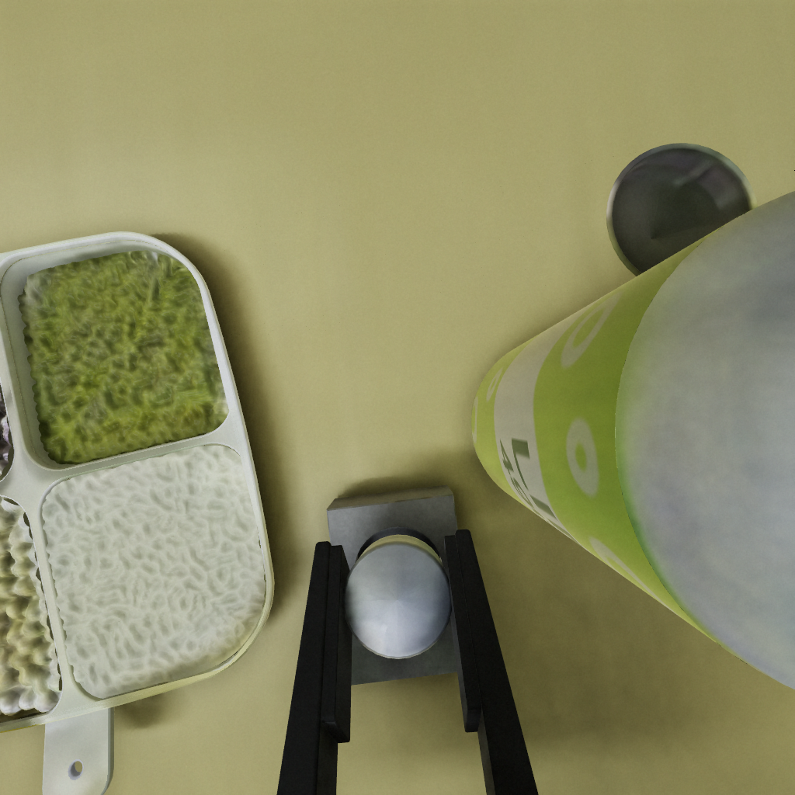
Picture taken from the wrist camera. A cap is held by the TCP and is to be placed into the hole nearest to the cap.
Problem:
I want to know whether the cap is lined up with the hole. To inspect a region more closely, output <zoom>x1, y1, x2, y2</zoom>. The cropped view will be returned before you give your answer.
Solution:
<zoom>260, 450, 500, 690</zoom>
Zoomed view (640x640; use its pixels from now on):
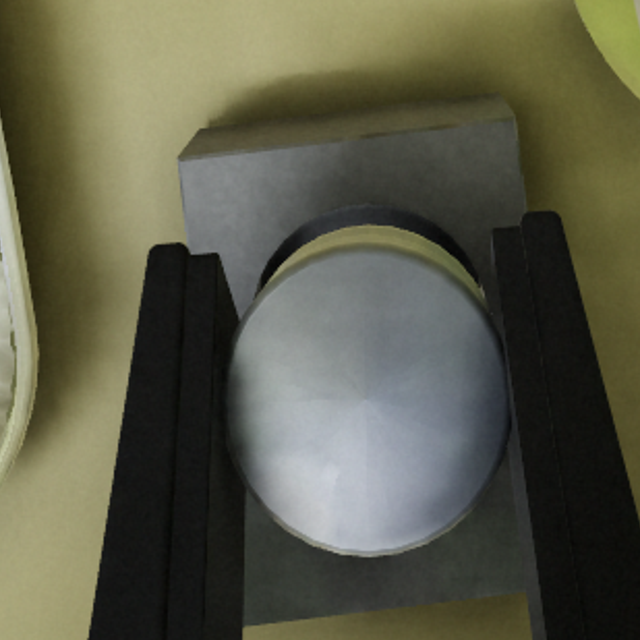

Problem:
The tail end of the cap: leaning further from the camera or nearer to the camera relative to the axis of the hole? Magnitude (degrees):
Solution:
Nearer, 8.7 deg

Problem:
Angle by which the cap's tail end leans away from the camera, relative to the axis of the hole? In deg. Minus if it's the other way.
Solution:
-8.7

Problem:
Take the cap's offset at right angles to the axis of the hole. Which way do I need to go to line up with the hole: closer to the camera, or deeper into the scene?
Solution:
Deeper into the scene.

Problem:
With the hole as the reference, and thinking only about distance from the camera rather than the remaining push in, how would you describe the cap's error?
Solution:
Closer to the camera than the target
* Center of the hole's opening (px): (369, 324)
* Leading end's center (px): (371, 354)
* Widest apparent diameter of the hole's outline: 241 px
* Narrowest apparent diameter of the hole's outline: 235 px
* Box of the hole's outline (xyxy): [251, 204, 488, 444]
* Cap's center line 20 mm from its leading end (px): (366, 394)
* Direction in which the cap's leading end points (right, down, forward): [0.03, 0.19, 0.98]
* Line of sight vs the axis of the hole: 18.1 deg
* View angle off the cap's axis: 10.7 deg

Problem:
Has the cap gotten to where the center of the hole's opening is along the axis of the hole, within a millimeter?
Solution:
No
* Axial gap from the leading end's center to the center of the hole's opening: 23 mm
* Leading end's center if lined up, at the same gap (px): (369, 390)
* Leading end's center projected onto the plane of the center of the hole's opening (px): (371, 293)
